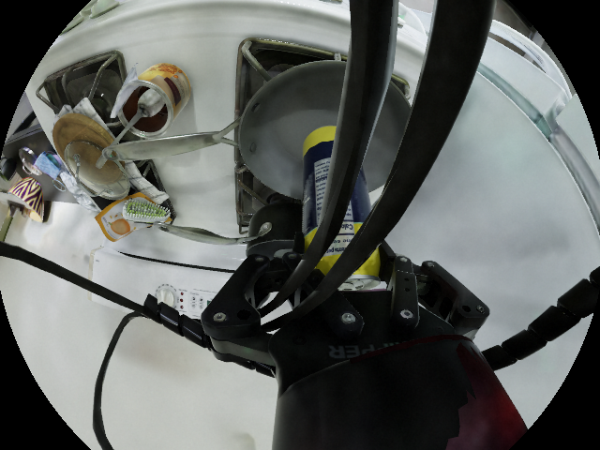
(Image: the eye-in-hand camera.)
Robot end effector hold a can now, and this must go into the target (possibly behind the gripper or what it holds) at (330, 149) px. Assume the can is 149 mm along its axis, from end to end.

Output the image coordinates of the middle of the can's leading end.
(329, 143)
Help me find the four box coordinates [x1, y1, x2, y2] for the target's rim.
[240, 64, 414, 201]
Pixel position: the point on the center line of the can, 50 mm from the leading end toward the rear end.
(333, 177)
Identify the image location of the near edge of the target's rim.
(314, 65)
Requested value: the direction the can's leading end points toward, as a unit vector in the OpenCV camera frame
[0.01, -0.88, 0.47]
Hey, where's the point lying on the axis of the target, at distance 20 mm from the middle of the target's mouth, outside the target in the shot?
(331, 161)
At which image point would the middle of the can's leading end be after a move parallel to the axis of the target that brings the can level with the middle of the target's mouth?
(328, 139)
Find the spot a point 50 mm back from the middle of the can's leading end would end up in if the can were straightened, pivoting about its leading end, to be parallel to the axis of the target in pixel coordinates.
(334, 177)
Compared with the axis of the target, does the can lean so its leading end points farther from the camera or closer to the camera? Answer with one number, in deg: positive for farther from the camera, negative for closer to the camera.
-1
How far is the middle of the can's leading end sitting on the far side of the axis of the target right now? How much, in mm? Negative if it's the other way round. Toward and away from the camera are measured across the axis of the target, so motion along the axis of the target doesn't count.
-14.8
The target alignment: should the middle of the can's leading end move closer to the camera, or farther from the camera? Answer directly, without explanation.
Farther
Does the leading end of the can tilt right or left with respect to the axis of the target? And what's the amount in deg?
Right, 1 degree
